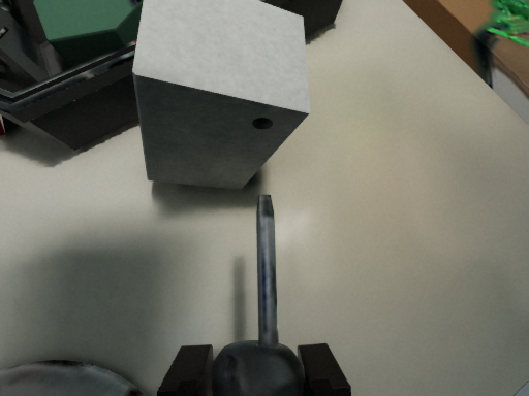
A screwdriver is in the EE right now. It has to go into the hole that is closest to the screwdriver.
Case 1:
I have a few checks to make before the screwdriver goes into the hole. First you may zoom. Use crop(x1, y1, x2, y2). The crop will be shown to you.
crop(120, 100, 370, 350)
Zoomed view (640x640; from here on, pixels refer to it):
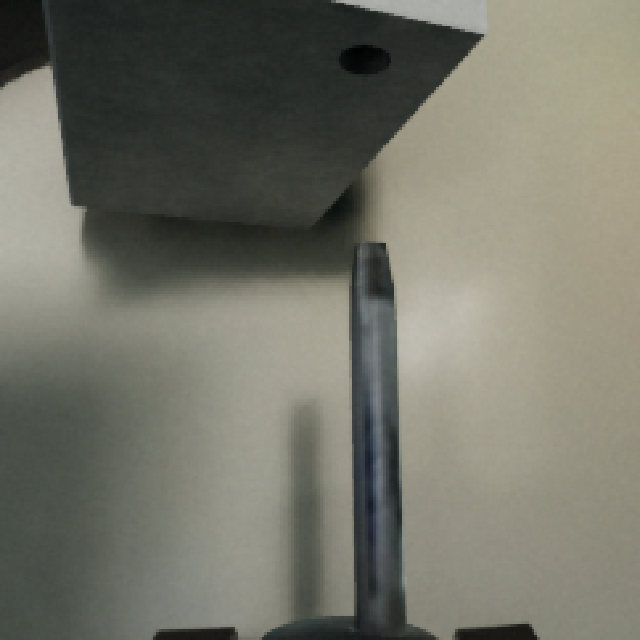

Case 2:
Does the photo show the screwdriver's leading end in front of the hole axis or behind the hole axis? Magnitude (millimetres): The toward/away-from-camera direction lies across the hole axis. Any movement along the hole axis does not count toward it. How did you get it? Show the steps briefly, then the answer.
Leading end at (371, 243), hole at (364, 60)
Gap along the axis ≈ 22.0 mm
Pushed straight in, it lands at (368, 72)
Its miss has a component of 11.4 px away from the viewer
Scale that way ≈ 4.54 px/mm
Offset = 11.4 / 4.54 = 2.5 mm
So: 2.5 mm behind

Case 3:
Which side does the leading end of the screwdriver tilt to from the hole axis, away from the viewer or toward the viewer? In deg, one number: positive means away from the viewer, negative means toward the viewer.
-3

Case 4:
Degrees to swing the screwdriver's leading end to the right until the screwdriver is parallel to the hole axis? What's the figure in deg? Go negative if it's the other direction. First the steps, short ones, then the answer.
Leading end at (371, 243)
30 mm back along its center line: (374, 526)
If it were straight, that would be at (376, 528)
The difference has a component of 1.6 px to the left
At about 9.83 px/mm, that's 1.6 / 9.83 = 0.2 mm
Its back end leans asin(0.2 / 30) = 0° that way
So: 0

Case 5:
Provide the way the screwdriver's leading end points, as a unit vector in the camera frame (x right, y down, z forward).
[-0.01, -0.97, 0.23]

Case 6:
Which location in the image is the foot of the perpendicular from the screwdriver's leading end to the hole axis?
(367, 236)
